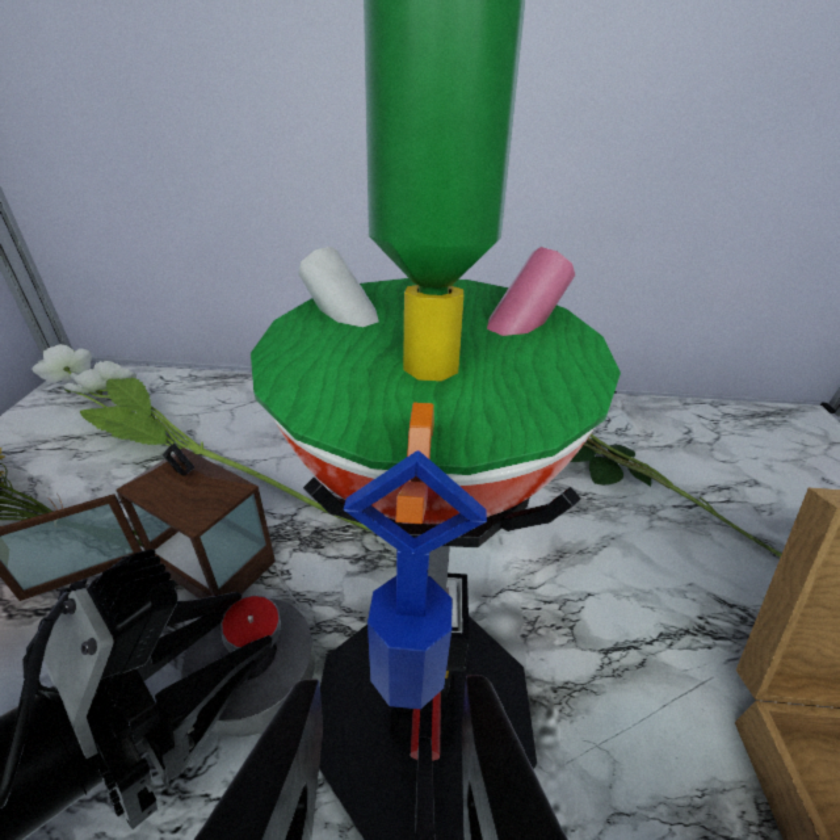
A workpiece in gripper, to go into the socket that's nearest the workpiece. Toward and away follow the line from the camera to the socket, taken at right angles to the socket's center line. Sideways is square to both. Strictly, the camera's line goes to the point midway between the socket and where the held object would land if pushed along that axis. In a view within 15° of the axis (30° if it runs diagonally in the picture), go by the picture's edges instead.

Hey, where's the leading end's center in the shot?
(252, 630)

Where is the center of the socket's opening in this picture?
(248, 652)

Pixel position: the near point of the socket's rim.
(256, 677)

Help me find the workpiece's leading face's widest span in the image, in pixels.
61 px

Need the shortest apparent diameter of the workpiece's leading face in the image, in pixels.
50 px

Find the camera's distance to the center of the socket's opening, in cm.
40.2 cm

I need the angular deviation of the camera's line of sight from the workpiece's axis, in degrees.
26.9°

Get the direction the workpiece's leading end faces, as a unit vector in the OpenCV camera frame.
[-0.16, 0.76, 0.63]

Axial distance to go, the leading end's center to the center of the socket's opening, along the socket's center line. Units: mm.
22.0 mm

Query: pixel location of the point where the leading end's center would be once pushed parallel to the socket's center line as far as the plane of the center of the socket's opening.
(257, 647)

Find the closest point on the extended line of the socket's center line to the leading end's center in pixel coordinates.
(242, 636)

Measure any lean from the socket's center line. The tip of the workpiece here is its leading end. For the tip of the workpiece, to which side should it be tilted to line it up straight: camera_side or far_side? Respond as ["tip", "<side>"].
["tip", "camera_side"]

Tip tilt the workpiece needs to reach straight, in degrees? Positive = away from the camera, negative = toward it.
-6.9°

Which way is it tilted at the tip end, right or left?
left

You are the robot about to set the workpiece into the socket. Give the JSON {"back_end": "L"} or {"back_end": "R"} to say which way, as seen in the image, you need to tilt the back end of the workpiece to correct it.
{"back_end": "L"}

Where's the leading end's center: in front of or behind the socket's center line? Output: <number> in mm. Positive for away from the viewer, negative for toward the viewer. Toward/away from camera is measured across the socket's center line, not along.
1.1
